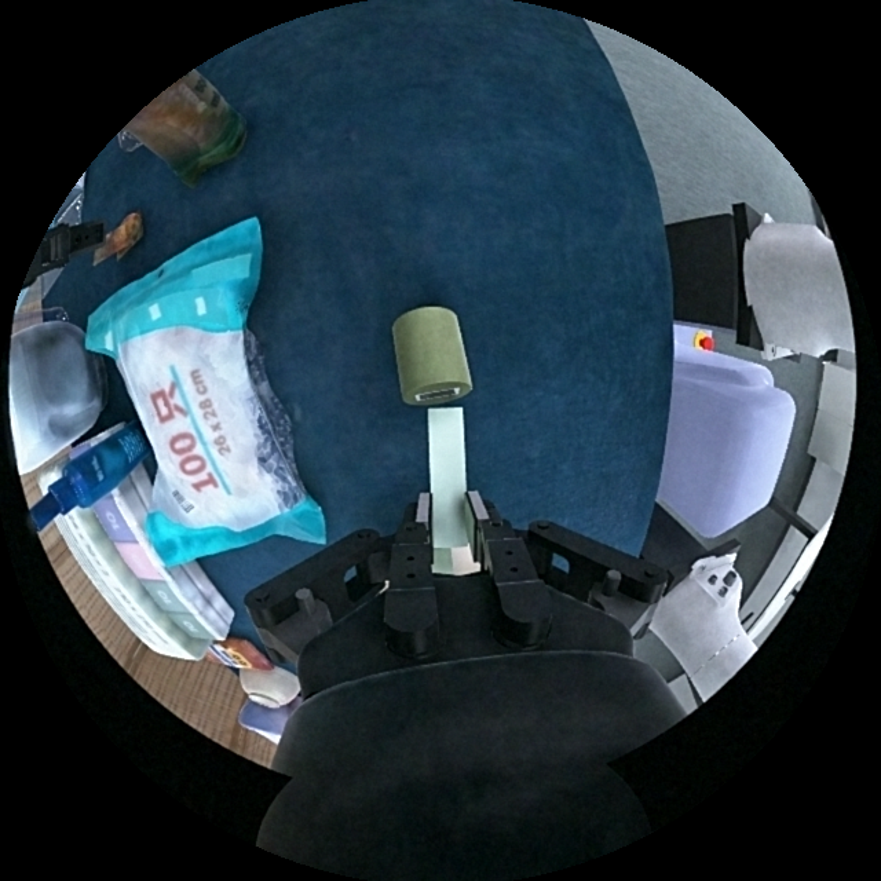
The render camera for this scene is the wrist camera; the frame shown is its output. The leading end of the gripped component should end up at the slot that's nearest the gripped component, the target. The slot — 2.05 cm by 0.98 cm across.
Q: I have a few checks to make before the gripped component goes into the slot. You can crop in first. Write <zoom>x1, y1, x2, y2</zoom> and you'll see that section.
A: <zoom>340, 360, 510, 530</zoom>
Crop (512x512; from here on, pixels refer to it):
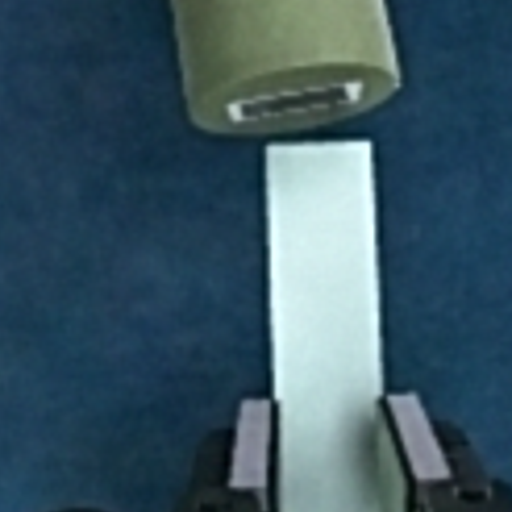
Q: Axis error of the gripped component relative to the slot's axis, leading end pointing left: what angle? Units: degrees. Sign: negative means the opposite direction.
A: -8
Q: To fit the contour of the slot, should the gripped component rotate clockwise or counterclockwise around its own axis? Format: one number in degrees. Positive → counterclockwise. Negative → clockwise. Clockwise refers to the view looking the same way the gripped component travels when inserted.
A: 2
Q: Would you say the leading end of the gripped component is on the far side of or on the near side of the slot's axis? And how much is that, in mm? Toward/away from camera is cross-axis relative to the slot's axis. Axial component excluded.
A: Unclear from this view: probably between 5 mm to the near side and 6 mm to the far side. I'd look again from closer, or from another side.
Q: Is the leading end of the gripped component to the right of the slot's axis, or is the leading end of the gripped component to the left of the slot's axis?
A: right
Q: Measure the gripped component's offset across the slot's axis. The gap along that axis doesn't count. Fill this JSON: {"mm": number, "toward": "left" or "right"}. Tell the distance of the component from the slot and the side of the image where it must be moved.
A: {"mm": 3, "toward": "left"}
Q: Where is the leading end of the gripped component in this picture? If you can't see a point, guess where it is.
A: (317, 149)
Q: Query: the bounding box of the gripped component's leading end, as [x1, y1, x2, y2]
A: [266, 142, 369, 155]
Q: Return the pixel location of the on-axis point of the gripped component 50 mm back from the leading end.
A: (328, 420)
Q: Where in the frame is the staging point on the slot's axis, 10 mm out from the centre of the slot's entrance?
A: (304, 153)
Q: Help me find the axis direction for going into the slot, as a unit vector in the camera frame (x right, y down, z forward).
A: [-0.17, -0.97, 0.15]
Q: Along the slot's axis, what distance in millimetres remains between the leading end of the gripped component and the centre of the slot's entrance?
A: 9 mm
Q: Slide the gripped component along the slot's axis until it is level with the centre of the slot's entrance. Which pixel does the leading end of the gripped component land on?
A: (309, 105)
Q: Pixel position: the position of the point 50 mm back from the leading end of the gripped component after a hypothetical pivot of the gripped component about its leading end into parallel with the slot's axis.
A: (365, 416)
